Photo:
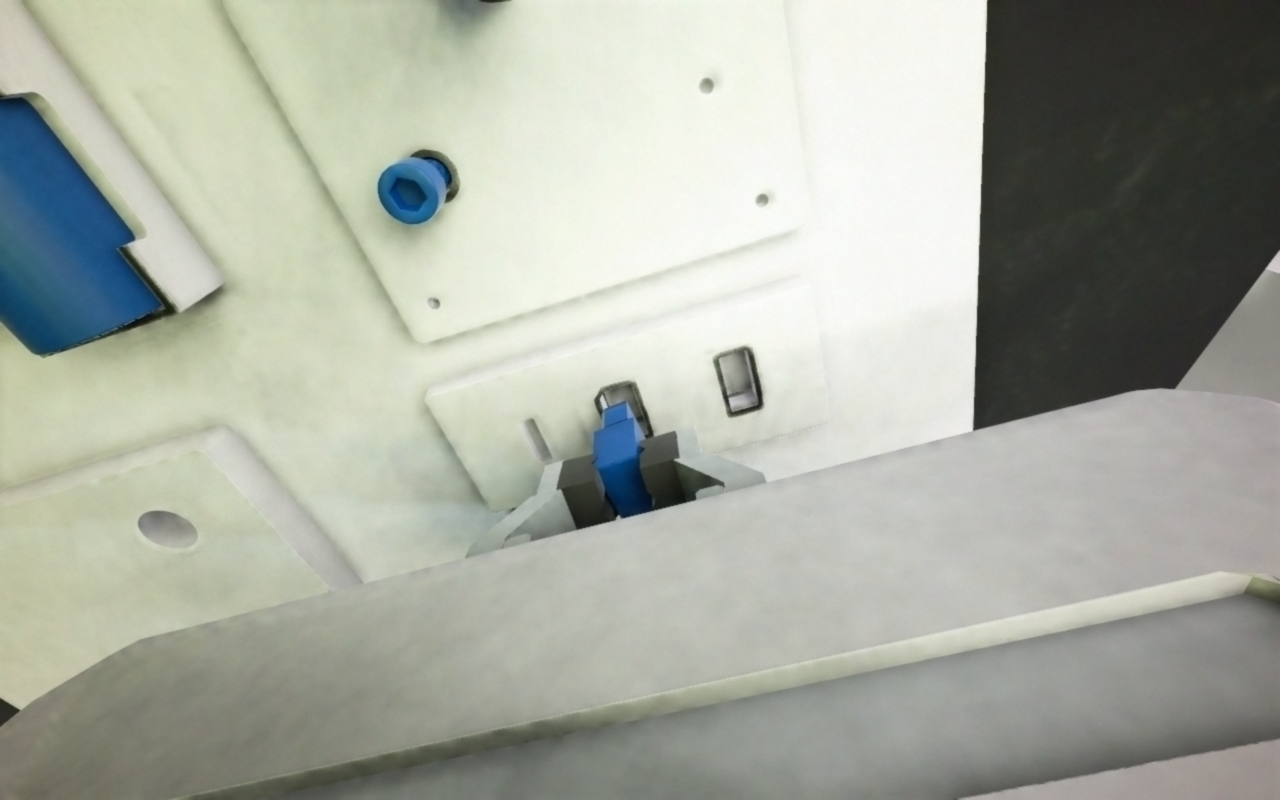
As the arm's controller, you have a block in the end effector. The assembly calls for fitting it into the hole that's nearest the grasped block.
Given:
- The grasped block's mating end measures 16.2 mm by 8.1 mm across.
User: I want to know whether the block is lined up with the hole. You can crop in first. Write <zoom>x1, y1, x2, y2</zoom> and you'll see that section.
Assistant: <zoom>500, 310, 700, 510</zoom>
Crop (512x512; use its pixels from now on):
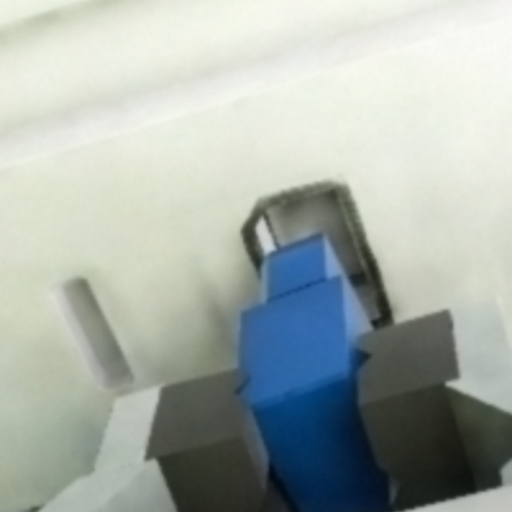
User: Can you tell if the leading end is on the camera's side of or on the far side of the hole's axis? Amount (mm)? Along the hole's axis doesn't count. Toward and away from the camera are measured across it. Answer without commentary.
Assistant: camera's side, 5 mm
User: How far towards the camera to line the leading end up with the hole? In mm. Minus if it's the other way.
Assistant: -5
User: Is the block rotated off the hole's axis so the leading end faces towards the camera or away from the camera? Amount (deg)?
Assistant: away, 0.6 degrees
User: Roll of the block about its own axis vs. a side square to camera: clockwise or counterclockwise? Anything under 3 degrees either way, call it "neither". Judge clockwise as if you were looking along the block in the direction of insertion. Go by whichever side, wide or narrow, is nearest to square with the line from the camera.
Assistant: counterclockwise
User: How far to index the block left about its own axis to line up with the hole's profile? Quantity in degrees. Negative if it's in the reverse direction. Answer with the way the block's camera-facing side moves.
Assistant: -6.2
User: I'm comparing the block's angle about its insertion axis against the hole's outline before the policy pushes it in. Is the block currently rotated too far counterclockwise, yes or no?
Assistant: Yes.
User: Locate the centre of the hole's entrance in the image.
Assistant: [316, 268]
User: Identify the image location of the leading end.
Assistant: [318, 300]
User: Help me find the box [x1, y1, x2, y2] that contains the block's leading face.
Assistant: [254, 231, 380, 365]
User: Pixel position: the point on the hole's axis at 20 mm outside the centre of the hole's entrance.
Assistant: [323, 370]
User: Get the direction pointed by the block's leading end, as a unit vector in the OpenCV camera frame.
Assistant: [-0.05, -0.53, 0.85]
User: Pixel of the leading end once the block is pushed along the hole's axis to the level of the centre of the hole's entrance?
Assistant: [314, 234]
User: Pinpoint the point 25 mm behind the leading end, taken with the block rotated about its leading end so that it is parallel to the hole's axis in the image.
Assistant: [329, 449]
